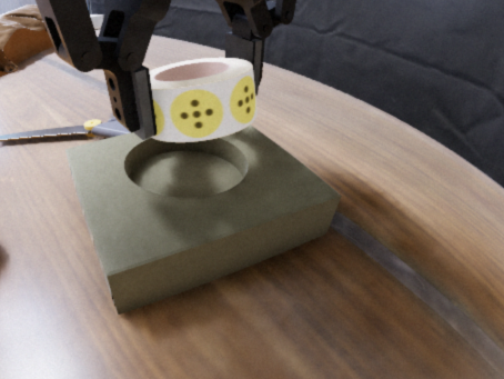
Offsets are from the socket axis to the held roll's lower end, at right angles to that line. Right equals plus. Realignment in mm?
-7.1 mm
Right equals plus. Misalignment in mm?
7.1 mm
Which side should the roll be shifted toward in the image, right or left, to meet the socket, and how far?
Left, 7.1 mm
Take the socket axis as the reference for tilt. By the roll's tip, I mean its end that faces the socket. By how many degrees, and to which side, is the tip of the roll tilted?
10° to the right
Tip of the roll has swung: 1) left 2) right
2
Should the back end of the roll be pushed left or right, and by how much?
Right, 10°
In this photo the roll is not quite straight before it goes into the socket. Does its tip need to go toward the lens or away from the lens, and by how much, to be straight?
Away from the lens, 3°
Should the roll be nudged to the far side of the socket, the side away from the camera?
No
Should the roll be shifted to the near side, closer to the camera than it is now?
Yes
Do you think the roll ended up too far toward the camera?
No
